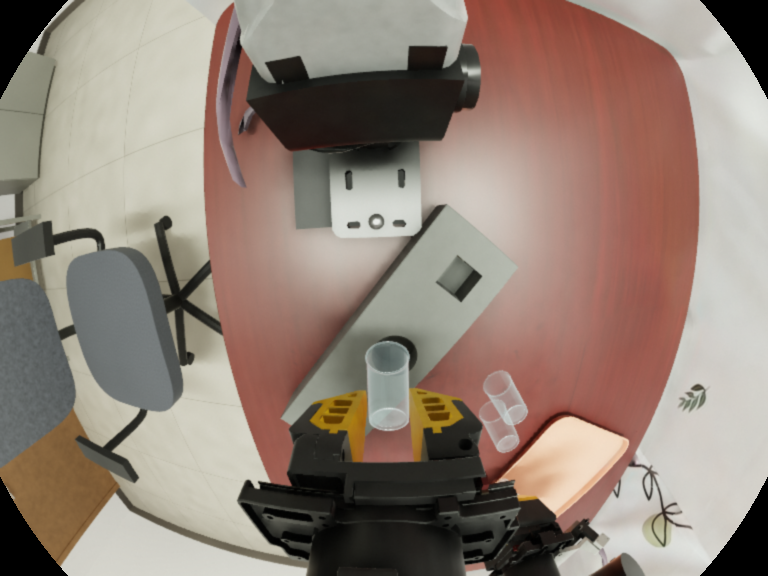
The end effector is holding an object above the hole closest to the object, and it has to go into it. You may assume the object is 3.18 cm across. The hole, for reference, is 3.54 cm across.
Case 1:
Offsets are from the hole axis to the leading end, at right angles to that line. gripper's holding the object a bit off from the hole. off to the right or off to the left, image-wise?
to the left
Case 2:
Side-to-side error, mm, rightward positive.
-5.3 mm
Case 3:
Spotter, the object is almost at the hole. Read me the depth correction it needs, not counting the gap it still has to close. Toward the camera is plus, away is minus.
-6.7 mm
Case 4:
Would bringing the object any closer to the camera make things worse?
Yes
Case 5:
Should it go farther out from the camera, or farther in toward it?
Farther out from the camera, 6.7 mm.
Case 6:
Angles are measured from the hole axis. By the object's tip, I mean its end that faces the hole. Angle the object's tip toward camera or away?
away
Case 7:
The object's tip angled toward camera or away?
toward
